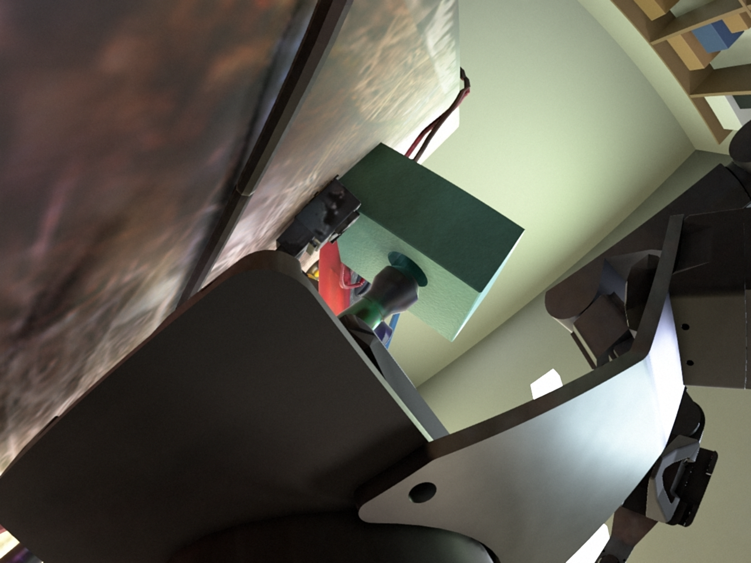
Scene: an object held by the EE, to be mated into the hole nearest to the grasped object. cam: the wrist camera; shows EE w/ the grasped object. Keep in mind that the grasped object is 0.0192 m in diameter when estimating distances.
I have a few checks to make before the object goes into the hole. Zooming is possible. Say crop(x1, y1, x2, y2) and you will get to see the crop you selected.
crop(340, 210, 470, 340)
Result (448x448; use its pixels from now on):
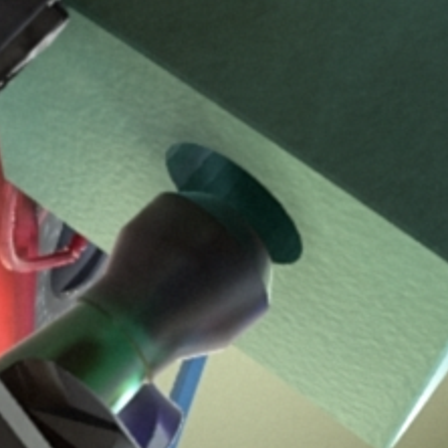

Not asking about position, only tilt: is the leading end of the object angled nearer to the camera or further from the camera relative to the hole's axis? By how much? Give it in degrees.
0.2° further

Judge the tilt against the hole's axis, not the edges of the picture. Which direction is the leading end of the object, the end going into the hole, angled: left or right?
right

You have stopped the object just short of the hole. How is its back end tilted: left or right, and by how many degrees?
Left, 8.1°

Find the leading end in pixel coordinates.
[232, 237]

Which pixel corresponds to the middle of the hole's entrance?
[232, 204]

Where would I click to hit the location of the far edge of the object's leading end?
[216, 255]

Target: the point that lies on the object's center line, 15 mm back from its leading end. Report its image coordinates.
[142, 315]

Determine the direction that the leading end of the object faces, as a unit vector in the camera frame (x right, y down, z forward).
[0.73, -0.61, 0.31]

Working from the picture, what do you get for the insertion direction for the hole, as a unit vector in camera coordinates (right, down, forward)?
[0.63, -0.71, 0.32]

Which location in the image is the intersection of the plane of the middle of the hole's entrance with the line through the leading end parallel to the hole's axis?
[248, 218]

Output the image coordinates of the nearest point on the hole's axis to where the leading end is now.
[216, 224]

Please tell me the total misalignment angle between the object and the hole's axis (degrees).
8.1
